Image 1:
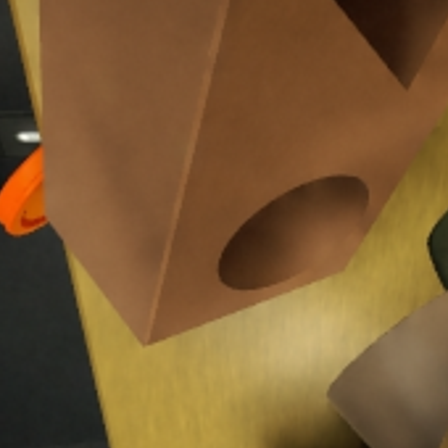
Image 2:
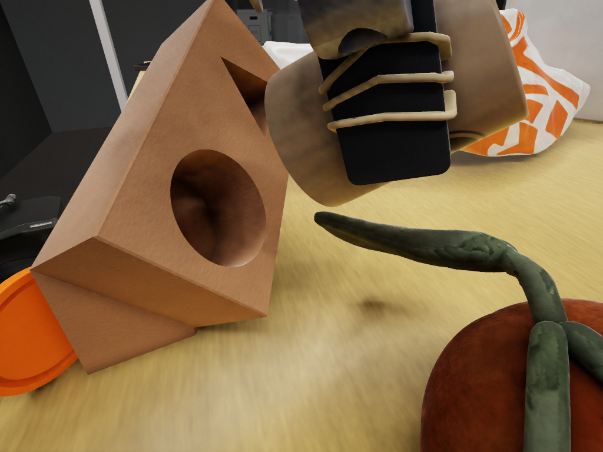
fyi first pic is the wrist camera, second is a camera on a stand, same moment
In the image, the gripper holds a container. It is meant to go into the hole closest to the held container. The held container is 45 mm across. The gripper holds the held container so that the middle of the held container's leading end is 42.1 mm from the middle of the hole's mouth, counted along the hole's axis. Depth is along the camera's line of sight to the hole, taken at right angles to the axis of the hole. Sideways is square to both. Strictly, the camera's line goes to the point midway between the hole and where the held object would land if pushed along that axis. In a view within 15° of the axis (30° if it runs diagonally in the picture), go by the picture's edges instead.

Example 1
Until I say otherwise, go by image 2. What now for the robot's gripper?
Move the container 8 mm down in the image and 6 mm closer to the camera. Then push it straight in.

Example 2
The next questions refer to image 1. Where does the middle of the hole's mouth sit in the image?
(300, 235)

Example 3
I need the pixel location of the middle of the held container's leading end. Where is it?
(404, 339)

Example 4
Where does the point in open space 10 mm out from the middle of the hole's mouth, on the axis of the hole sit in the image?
(322, 263)

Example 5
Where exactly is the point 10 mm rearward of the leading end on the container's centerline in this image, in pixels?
(429, 371)

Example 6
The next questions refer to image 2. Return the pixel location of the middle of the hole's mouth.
(225, 207)

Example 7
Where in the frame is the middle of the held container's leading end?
(313, 140)

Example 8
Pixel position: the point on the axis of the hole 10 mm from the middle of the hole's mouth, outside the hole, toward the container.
(243, 199)

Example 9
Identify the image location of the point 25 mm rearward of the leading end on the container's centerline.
(386, 102)

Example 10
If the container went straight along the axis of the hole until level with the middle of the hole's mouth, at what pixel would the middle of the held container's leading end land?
(224, 183)

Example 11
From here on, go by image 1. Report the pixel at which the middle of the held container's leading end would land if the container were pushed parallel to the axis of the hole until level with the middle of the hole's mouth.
(302, 215)

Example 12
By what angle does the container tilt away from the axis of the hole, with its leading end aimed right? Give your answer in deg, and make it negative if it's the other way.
1

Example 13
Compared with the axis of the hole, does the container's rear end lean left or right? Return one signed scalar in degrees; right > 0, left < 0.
-1

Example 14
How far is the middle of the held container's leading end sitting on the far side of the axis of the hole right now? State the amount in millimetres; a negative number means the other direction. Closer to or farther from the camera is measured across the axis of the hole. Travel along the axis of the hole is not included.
-9

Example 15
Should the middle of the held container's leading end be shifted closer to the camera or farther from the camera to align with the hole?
Farther
